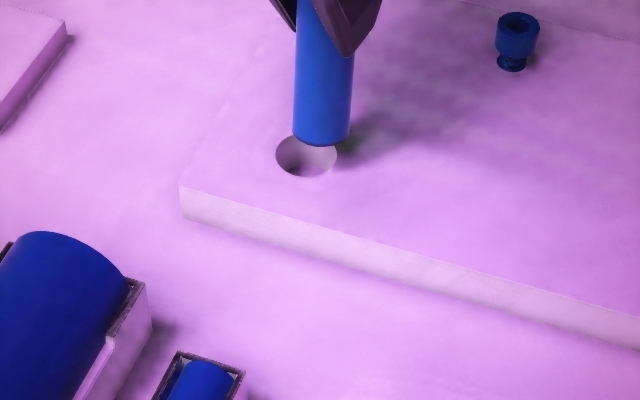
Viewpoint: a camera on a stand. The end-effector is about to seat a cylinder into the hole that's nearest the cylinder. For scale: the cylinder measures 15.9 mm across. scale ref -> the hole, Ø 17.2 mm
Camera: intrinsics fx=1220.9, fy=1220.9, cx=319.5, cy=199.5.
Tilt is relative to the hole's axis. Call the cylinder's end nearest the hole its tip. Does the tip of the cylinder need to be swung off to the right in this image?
Yes.
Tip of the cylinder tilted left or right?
Left
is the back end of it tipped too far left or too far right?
right
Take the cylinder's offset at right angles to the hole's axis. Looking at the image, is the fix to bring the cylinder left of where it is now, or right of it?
The fix is to bring it left.
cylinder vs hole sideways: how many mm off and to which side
4 mm, right
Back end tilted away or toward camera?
away
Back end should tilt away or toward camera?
toward
